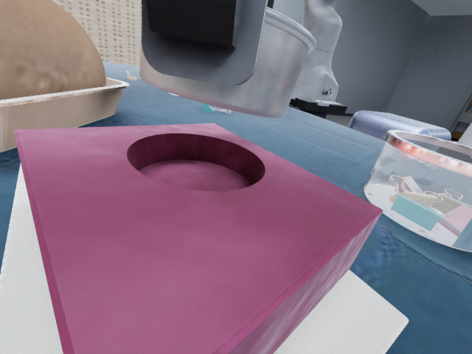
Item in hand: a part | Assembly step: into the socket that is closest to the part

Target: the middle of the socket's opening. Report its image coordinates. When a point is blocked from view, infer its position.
(200, 155)
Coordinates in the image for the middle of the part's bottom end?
(215, 97)
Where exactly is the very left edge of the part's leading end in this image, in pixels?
(142, 77)
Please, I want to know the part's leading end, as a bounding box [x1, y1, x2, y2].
[139, 77, 283, 119]
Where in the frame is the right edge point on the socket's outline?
(264, 165)
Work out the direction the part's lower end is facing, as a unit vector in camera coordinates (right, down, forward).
[-0.26, 0.89, 0.38]
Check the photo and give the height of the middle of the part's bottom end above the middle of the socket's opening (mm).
21.5 mm
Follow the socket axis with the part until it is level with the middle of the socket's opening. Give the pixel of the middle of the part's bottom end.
(207, 157)
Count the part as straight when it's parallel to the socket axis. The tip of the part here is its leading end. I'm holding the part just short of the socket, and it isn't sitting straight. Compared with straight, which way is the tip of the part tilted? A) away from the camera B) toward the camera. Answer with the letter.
B
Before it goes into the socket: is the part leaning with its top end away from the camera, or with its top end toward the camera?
away
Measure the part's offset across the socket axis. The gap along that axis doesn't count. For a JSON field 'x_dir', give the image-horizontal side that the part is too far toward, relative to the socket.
right
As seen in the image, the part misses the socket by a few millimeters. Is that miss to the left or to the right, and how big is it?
To the right, 2.5 mm
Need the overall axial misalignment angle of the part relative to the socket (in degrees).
5 degrees
